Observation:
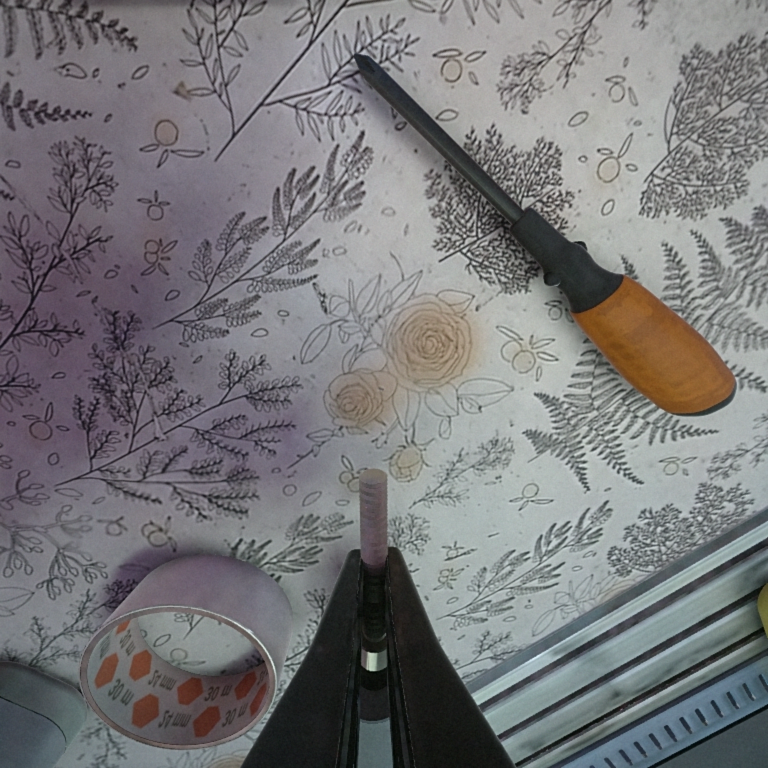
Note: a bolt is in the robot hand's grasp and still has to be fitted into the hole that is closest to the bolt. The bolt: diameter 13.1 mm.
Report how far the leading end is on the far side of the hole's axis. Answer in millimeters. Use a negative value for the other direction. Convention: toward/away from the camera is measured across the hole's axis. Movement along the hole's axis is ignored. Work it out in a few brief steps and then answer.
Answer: Leading end at (375, 647), hole at (374, 661)
Gap along the axis ≈ 14.5 mm
Pushed straight in, it lands at (376, 681)
Its miss has a component of 19.4 px towards the camera
Scale that way ≈ 3.54 px/mm
Offset = 19.4 / 3.54 = 5.5 mm
Final answer: -5.5

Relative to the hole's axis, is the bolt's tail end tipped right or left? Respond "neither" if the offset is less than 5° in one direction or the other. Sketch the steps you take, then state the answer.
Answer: Leading end at (375, 647)
50 mm back along its center line: (373, 514)
If it were straight, that would be at (369, 514)
The difference has a component of 4.6 px right
At about 3.42 px/mm, that's 4.6 / 3.42 = 1.3 mm
Its tail end leans asin(1.3 / 50) = 1° that way, so its leading end points left
Final answer: neither

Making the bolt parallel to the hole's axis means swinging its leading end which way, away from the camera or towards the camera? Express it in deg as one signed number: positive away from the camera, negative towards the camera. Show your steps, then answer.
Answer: If it were straight, the bolt would be seen about 34° from end-on
It's seen about 34° from end-on
Its tail end leans 34 - 34 = 0°
Final answer: 0

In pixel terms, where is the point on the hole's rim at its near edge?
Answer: (376, 690)

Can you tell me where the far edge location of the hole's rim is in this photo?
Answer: (373, 637)

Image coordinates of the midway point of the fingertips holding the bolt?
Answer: (374, 566)

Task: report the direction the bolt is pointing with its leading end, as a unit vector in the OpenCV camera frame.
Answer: [0.00, 0.98, 0.20]

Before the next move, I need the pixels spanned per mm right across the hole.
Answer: 2.8
